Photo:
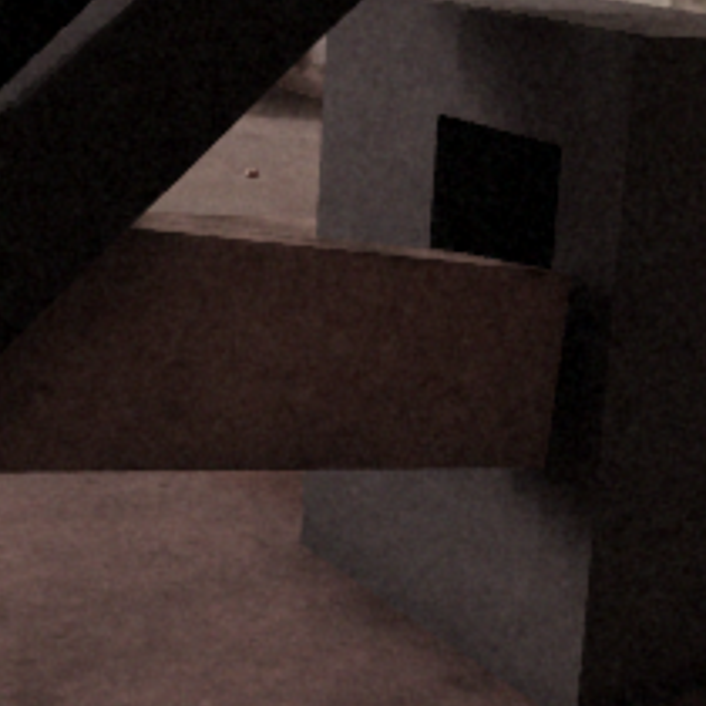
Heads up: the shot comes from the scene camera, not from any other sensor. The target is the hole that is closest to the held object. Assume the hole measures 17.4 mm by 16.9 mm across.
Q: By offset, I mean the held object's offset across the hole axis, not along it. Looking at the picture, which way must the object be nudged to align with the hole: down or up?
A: Up

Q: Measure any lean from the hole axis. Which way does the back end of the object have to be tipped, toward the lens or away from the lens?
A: Away from the lens

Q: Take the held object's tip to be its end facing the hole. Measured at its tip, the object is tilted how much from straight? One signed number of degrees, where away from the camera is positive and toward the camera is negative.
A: +2°

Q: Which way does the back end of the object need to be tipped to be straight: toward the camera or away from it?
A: The back end needs to be tipped away from the camera.

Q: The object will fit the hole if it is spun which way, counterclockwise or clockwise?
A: clockwise

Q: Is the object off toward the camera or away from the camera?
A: toward the camera

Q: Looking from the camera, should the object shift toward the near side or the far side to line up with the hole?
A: Far side

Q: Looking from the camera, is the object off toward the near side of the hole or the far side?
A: Near side

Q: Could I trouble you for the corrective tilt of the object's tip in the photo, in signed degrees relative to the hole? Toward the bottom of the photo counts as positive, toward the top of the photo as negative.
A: -9°

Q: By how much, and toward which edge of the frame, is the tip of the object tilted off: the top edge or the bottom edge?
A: 9° toward the bottom edge
